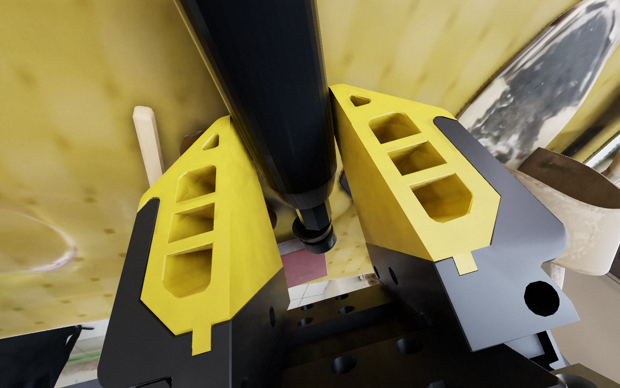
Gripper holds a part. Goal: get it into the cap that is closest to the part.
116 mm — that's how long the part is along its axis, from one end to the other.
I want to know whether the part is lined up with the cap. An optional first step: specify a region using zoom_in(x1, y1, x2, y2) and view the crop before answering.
zoom_in(240, 150, 400, 310)
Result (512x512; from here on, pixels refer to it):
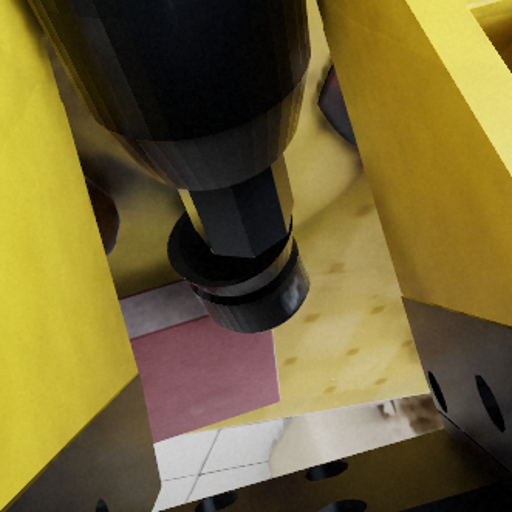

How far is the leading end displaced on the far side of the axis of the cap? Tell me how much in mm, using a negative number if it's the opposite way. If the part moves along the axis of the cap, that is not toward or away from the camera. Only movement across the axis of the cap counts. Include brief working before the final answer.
Leading end at (244, 215), cap at (229, 233)
Gap along the axis ≈ 10.1 mm
Pushed straight in, it lands at (257, 245)
Its miss has a component of 21.8 px towards the camera
Scale that way ≈ 4.15 px/mm
Offset = 21.8 / 4.15 = 5.3 mm
So: -5.3

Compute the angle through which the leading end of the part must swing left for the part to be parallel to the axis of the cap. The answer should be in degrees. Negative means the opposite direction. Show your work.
Leading end at (244, 215)
30 mm back along its center line: (209, 99)
If it were straight, that would be at (195, 103)
The difference has a component of 14.0 px right
At about 6.57 px/mm, that's 14.0 / 6.57 = 2.1 mm
Its back end leans asin(2.1 / 30) = 4° that way, so its leading end points left
So: -4
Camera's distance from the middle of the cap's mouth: 13.6 cm
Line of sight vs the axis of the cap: 37 deg
